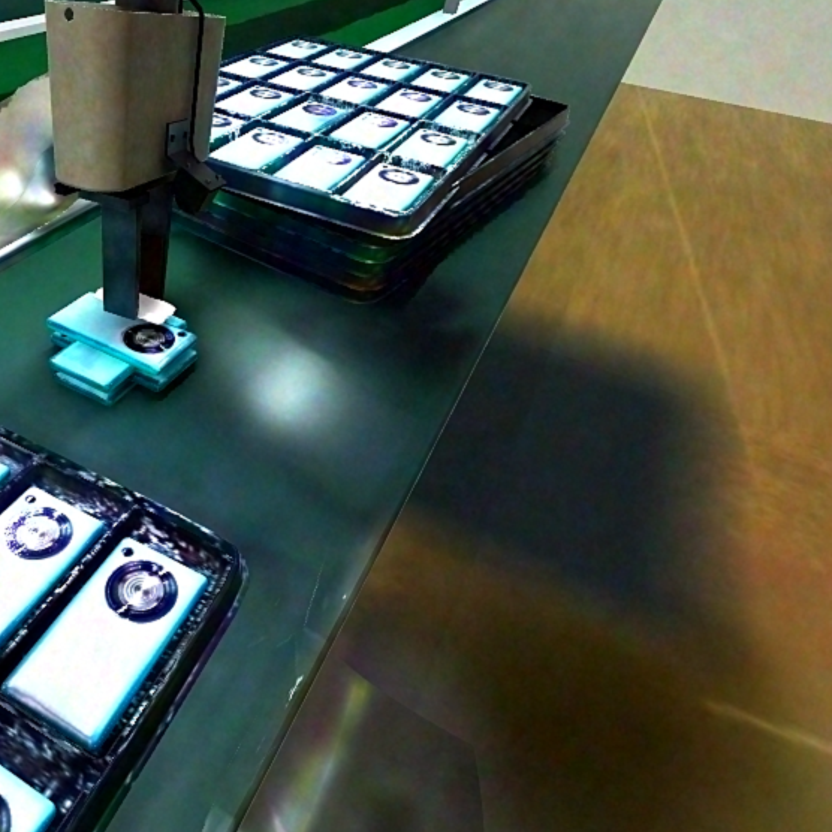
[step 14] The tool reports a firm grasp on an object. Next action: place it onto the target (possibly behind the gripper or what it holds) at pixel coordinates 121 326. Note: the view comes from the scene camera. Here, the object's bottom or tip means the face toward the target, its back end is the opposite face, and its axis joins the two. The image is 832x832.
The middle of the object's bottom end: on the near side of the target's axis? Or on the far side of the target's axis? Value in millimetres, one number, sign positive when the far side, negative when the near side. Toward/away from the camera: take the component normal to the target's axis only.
11.7
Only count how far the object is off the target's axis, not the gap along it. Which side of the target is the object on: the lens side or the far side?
the far side
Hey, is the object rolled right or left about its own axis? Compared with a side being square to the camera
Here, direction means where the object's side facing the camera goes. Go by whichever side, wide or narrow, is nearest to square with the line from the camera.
left
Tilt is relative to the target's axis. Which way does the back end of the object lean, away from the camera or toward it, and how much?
Away from the camera, 5.2 degrees.
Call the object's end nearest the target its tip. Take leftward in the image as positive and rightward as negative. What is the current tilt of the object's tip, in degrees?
8.1°
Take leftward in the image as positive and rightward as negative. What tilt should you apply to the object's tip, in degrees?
-8.1°
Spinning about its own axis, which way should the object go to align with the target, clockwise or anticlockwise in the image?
It should go clockwise.
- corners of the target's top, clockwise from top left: (45, 318), (90, 289), (197, 334), (156, 368)
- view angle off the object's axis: 64.3 degrees
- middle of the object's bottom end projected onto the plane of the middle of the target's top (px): (134, 317)
